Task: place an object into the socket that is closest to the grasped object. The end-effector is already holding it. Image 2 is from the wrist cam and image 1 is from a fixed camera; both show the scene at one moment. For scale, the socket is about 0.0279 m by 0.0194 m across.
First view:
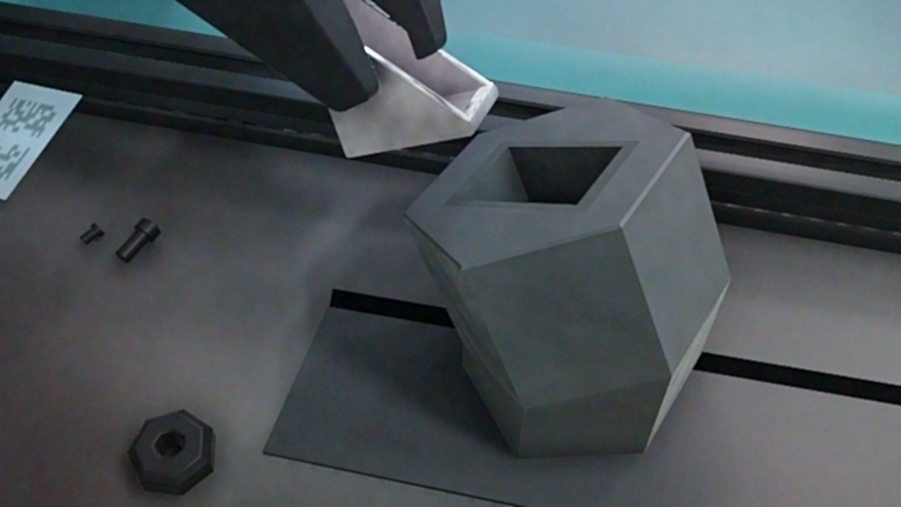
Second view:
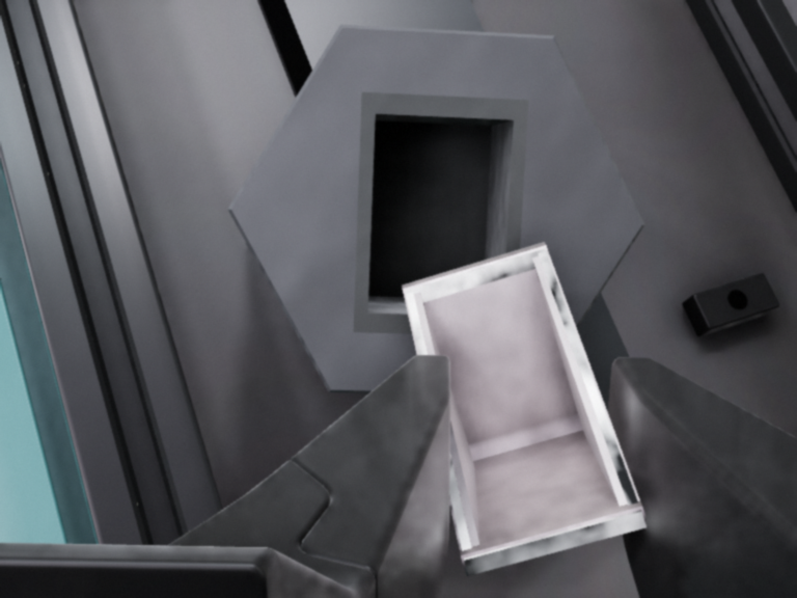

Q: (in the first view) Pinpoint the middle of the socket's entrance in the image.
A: [540, 173]

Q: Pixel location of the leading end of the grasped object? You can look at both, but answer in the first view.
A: [424, 127]

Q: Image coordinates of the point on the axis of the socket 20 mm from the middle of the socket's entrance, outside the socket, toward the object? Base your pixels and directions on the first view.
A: [506, 85]

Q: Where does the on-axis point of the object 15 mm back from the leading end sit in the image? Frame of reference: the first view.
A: [400, 55]

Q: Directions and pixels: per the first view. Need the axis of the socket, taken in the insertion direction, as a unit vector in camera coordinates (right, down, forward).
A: [0.36, 0.79, 0.51]

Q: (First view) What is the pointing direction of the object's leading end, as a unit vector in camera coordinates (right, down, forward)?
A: [0.29, 0.86, 0.42]

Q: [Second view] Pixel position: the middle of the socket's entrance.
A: [440, 217]

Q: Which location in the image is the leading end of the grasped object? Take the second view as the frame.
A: [503, 363]

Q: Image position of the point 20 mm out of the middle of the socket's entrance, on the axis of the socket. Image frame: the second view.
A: [458, 225]

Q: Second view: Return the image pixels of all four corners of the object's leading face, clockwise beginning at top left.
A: [402, 284], [543, 241], [602, 441], [464, 480]

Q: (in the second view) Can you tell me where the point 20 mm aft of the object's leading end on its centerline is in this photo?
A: [512, 402]

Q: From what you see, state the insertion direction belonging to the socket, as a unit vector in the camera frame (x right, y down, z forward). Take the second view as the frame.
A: [-0.07, -0.14, 0.99]

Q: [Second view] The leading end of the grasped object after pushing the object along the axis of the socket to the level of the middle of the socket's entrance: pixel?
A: [483, 341]

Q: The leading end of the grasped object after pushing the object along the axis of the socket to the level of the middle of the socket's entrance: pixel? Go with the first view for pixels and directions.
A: [452, 192]

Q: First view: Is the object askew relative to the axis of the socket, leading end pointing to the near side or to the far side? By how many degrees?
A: 5.7 deg to the near side

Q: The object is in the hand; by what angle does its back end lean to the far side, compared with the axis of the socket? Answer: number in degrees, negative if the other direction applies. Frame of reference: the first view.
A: 5.7

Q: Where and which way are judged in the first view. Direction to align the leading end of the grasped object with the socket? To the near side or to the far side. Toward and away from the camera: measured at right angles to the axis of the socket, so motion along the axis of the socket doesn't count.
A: Near side

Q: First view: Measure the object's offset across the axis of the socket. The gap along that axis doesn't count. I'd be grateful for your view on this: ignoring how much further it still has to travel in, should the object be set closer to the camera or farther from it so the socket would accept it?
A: closer

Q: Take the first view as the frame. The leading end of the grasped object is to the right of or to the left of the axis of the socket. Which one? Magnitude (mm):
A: 17.7 mm left

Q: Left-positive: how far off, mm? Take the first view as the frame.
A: 17.7 mm

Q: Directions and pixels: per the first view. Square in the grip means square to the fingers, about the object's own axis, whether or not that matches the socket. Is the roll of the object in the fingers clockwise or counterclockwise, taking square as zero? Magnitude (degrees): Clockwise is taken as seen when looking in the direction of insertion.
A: 17.4 deg counterclockwise

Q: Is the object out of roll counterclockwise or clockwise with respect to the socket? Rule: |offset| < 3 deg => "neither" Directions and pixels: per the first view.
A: Counterclockwise

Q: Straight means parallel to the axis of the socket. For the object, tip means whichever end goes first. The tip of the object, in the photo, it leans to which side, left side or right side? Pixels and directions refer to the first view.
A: left

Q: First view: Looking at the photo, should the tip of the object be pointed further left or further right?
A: It should be pointed further right.
